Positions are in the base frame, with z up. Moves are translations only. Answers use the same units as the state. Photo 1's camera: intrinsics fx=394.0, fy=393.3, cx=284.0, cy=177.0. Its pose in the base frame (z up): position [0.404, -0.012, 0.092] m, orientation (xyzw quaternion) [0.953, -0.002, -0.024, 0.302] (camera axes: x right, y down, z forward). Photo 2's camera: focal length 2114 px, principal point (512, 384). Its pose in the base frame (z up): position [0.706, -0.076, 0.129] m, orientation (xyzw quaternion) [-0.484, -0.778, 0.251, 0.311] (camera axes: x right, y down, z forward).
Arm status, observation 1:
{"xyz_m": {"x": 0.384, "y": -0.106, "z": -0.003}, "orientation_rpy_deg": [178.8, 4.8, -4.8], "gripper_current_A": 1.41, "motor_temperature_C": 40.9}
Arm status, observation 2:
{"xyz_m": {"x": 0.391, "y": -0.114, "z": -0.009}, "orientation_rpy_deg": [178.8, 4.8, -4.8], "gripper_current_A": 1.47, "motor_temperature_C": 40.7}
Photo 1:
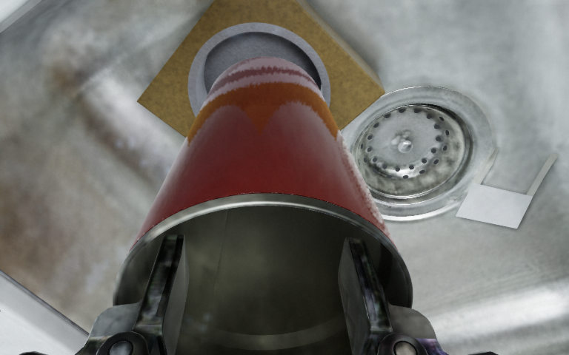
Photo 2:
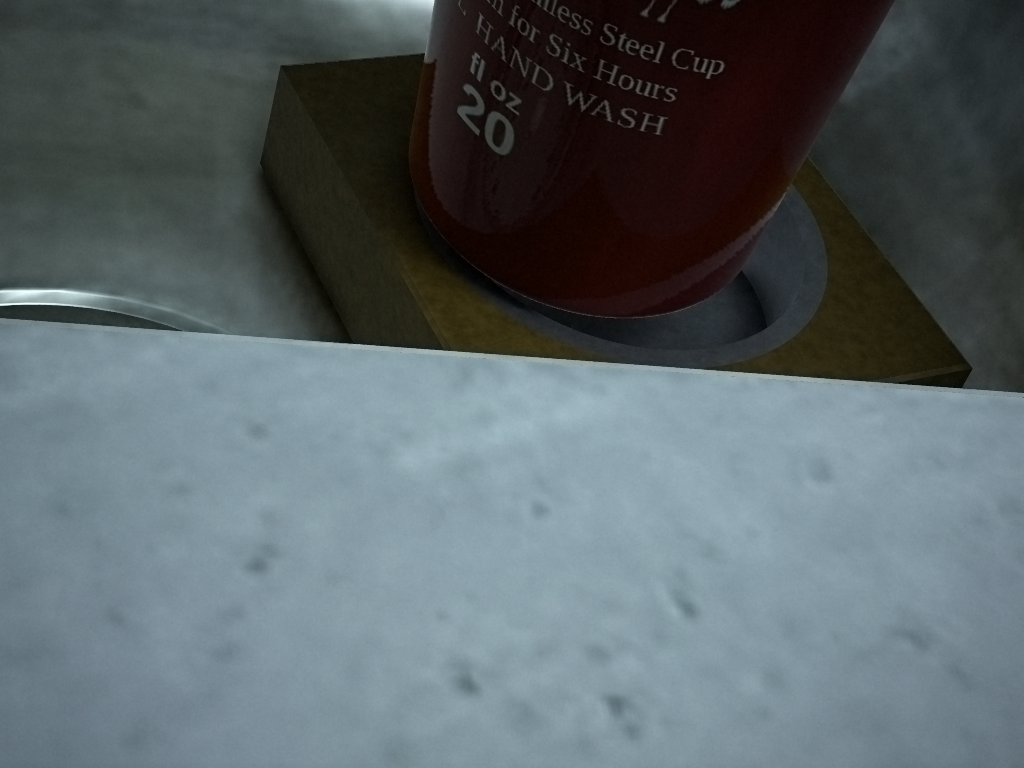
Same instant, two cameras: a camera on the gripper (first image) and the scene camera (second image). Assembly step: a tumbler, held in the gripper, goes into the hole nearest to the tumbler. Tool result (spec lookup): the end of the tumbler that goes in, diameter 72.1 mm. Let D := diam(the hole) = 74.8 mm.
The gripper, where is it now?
{"x": 0.391, "y": -0.114, "z": -0.009}

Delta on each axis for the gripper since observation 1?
{"x": 0.007, "y": -0.008, "z": -0.006}
